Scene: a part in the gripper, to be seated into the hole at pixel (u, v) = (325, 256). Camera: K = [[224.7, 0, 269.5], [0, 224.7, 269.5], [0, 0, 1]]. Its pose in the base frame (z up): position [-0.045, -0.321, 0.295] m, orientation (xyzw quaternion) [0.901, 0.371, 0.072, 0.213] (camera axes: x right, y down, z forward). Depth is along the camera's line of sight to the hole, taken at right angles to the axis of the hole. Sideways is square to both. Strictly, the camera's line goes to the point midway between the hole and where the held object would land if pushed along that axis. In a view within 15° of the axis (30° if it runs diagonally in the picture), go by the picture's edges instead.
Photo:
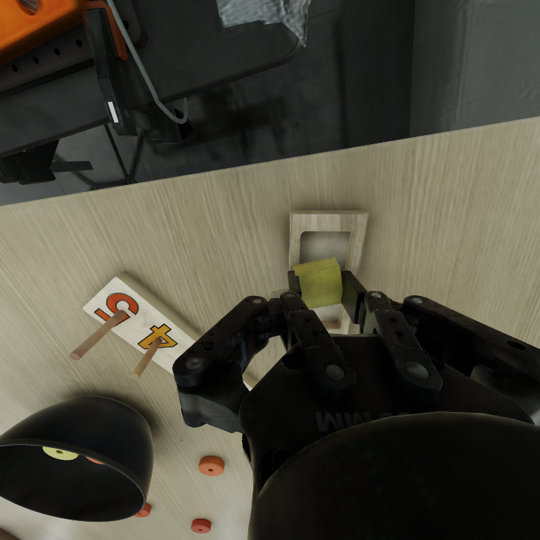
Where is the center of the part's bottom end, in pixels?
(316, 278)

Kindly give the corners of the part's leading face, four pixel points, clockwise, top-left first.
(292, 265), (334, 256), (338, 291), (300, 298)

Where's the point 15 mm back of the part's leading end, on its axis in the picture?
(319, 288)

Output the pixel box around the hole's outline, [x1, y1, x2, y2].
[297, 231, 356, 279]

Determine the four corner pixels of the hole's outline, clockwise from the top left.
(300, 231), (356, 231), (348, 279), (297, 278)

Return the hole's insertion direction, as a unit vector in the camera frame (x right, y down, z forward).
[0.03, -0.44, 0.90]

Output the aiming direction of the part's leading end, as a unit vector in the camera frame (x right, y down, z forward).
[0.03, -0.44, 0.90]

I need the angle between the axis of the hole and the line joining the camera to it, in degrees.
25°

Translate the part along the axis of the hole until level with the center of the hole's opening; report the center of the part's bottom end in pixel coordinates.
(315, 276)

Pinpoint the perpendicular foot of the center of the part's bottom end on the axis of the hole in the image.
(326, 257)

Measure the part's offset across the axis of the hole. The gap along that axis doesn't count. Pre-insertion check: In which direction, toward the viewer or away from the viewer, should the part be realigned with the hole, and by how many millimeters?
Toward the viewer, 13 mm

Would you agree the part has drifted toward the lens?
No

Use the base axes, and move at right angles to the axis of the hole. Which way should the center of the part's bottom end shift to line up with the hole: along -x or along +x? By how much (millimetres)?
-x, 8 mm

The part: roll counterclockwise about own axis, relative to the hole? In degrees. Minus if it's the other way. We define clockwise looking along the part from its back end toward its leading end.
14

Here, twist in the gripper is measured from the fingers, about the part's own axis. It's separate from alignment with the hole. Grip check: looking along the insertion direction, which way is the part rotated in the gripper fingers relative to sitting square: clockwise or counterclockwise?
Counterclockwise

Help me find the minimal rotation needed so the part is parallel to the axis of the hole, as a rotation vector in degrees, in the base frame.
[0, 0, 0]

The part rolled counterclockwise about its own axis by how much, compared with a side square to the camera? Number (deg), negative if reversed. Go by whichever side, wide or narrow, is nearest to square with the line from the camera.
-7

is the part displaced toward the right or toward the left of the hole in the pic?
toward the left

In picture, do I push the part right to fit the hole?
Yes

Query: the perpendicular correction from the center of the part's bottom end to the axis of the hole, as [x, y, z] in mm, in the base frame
[-8.0, 16.5, 0.0]

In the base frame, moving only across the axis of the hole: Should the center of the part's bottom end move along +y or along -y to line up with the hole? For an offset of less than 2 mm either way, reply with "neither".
+y
